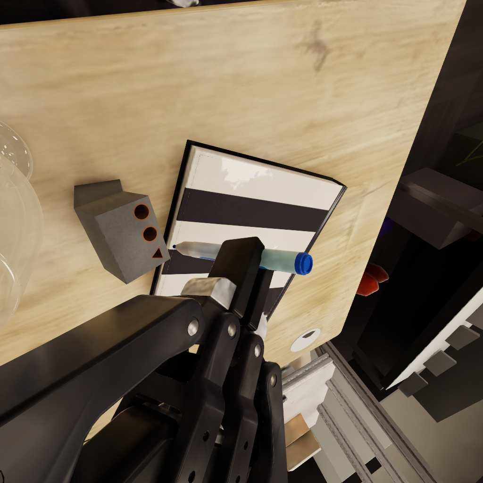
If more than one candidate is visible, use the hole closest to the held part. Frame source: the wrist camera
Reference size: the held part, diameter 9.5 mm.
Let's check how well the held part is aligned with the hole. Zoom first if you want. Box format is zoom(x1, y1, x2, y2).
zoom(110, 200, 210, 300)
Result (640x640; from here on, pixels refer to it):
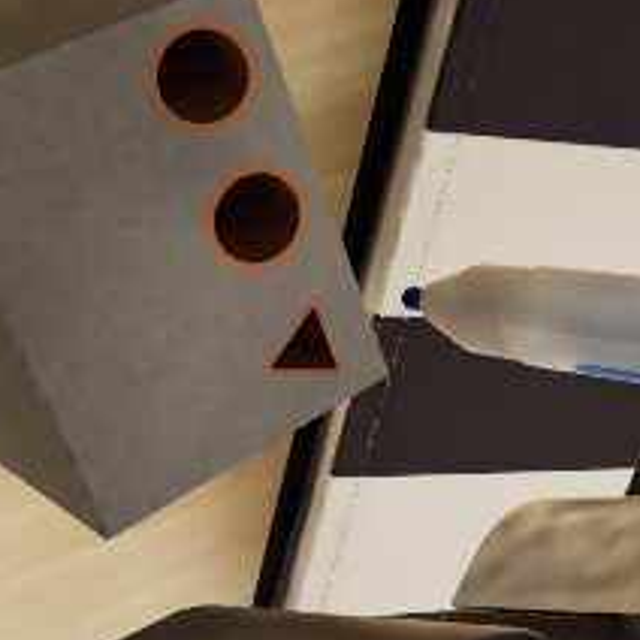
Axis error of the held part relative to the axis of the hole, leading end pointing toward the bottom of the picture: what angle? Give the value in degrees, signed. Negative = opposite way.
8
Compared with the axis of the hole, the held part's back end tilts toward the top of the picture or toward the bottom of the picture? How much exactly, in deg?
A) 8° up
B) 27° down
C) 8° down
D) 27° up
A
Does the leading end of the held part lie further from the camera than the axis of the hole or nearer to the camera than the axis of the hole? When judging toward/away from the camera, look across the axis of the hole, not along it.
Further
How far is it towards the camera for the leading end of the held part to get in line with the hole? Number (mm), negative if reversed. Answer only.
1
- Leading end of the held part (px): [407, 297]
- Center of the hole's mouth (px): [258, 218]
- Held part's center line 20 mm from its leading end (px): [526, 313]
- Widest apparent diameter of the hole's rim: 92 px
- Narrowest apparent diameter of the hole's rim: 83 px
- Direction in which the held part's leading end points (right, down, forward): [-0.75, -0.06, 0.66]
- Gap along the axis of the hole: 32 mm
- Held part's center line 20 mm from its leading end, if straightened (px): [523, 342]
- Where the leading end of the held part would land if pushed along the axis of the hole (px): [255, 239]
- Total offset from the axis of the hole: 2 mm
